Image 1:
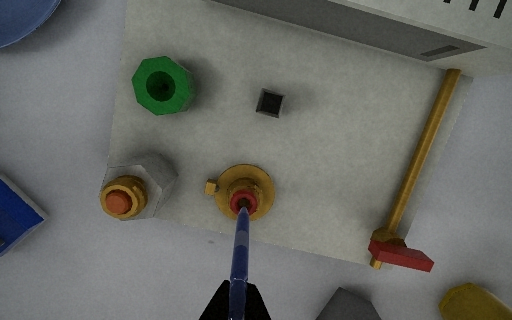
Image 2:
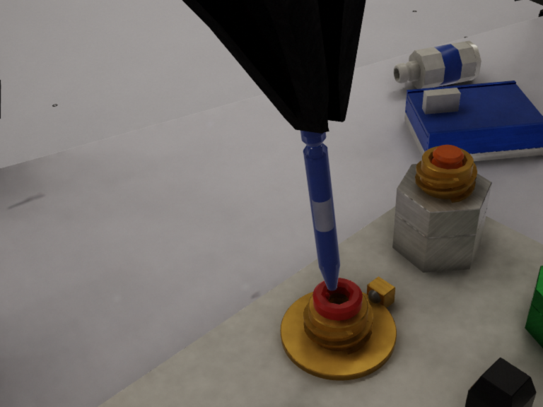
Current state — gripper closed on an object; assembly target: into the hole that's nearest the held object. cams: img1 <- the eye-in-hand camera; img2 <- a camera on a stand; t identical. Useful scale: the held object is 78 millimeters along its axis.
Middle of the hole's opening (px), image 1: x=243, y=204
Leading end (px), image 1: x=244, y=208
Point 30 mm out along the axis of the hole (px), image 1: x=241, y=227
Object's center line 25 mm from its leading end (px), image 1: x=242, y=232
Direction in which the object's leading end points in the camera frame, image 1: [-0.01, -0.33, 0.95]
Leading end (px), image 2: x=332, y=287
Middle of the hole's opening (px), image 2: x=337, y=292
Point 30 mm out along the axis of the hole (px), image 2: x=337, y=229
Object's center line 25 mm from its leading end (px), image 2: x=325, y=233
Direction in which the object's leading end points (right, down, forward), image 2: [0.14, 0.82, 0.55]
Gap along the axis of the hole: 1.7 mm
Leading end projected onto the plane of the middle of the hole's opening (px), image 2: x=332, y=291
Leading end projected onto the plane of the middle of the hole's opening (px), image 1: x=244, y=207
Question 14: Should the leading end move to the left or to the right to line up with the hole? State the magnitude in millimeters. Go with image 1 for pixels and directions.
Left, 0.5 mm
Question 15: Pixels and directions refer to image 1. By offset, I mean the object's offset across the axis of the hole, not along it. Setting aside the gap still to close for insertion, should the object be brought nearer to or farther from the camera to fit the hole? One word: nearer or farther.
nearer
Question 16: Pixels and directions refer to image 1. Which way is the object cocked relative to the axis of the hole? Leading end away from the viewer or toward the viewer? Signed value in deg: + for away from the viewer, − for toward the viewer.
-6
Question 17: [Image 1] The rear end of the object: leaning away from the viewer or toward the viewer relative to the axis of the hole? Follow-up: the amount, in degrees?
Away, 6°
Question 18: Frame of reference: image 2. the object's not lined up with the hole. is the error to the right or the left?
to the left
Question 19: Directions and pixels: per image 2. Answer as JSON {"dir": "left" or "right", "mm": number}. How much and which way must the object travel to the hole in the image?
{"dir": "right", "mm": 1.9}
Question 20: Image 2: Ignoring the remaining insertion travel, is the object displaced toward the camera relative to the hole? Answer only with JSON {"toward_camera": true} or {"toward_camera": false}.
{"toward_camera": false}
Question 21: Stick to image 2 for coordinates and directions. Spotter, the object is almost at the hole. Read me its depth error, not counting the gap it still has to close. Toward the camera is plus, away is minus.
-0.8 mm
